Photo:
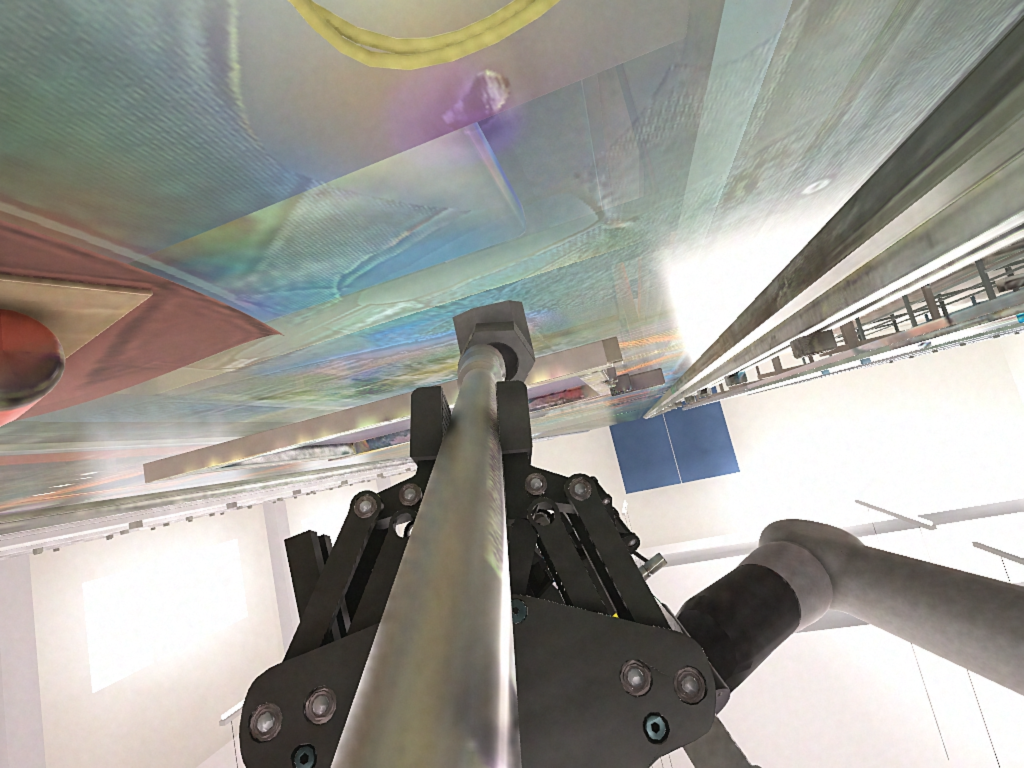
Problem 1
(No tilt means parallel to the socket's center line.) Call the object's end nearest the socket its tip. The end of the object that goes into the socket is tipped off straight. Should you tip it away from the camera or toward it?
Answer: toward
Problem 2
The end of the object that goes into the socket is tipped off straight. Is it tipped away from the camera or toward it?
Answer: away
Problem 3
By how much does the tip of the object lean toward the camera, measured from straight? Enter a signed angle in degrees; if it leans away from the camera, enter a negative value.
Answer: -10°
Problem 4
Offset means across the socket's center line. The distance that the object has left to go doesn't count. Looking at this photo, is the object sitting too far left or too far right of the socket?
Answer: It's sitting too far left.
